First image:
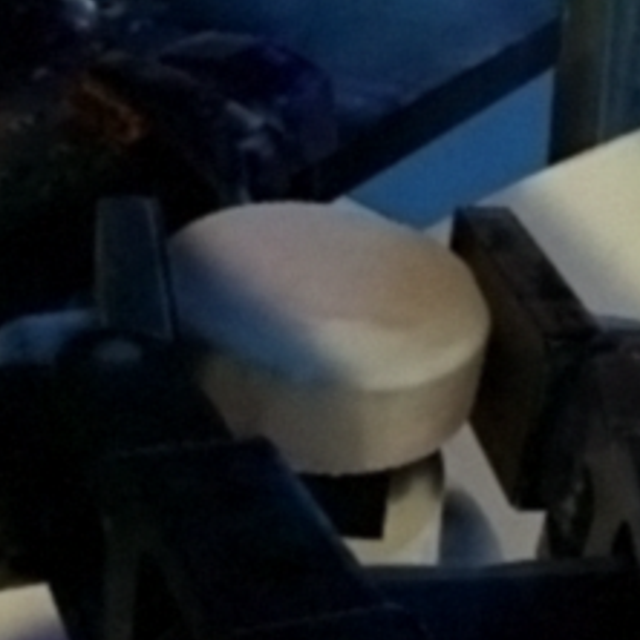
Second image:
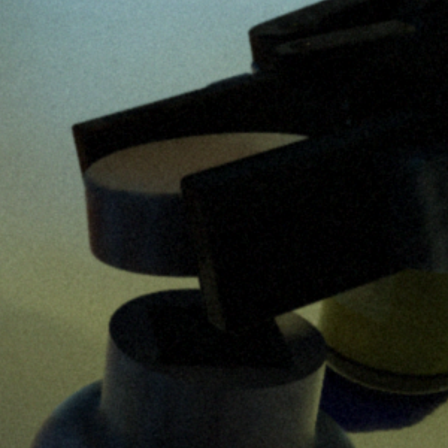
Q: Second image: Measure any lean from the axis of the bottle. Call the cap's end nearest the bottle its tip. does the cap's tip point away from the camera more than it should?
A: no
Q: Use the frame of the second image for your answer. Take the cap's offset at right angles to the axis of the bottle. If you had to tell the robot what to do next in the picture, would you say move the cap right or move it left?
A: I'd say move it right.
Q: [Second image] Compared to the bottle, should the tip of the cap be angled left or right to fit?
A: Left.
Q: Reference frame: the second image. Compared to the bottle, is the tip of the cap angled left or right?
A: Right.
